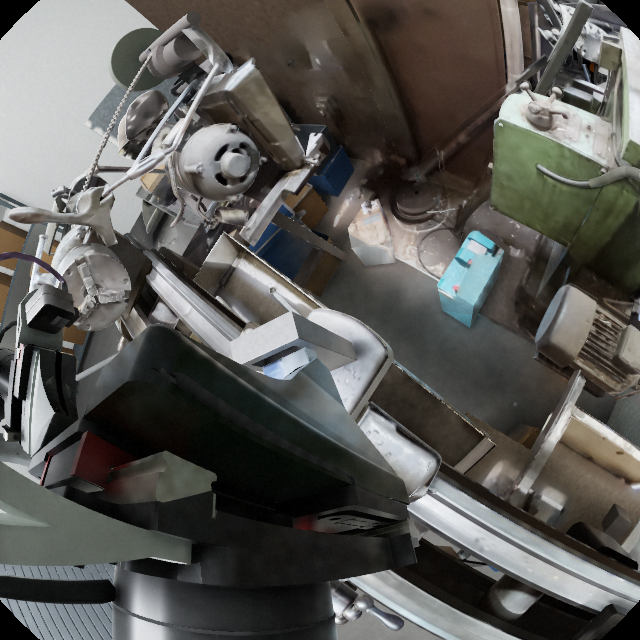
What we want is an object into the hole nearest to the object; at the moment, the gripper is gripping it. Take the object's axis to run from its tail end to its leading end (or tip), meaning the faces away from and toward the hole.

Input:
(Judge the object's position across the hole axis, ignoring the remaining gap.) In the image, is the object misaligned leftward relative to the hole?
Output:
No

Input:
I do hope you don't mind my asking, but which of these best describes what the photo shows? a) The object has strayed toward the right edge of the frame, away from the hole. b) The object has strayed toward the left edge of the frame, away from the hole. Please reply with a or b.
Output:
a

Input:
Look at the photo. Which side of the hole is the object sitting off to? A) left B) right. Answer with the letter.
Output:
B

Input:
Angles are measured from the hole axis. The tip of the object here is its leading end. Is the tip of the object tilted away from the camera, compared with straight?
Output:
Yes

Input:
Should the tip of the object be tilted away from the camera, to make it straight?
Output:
No
